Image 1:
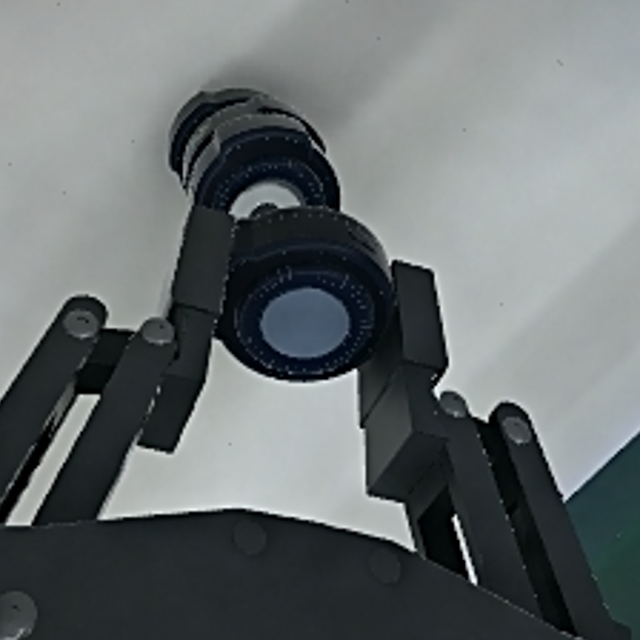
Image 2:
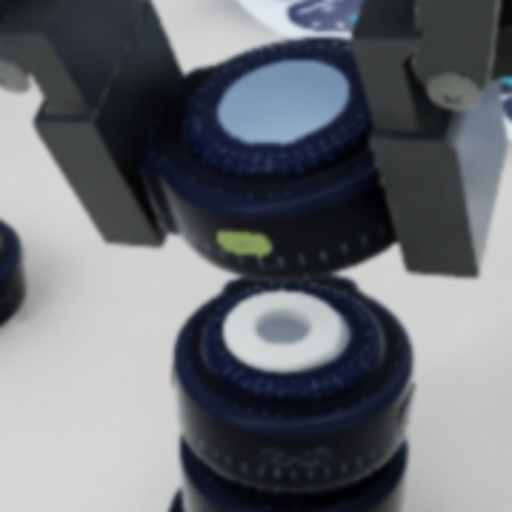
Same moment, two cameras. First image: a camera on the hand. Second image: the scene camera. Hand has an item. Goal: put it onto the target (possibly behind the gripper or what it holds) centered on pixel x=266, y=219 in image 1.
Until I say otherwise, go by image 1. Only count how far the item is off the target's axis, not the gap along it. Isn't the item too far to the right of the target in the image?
Yes

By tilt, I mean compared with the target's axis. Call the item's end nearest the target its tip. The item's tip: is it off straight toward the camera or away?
Toward, by 5°.

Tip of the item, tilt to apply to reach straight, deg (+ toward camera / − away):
-5°

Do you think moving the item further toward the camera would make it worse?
No

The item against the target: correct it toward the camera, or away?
toward the camera

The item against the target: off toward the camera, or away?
away

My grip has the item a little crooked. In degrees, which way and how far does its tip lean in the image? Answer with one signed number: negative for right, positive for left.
-13°
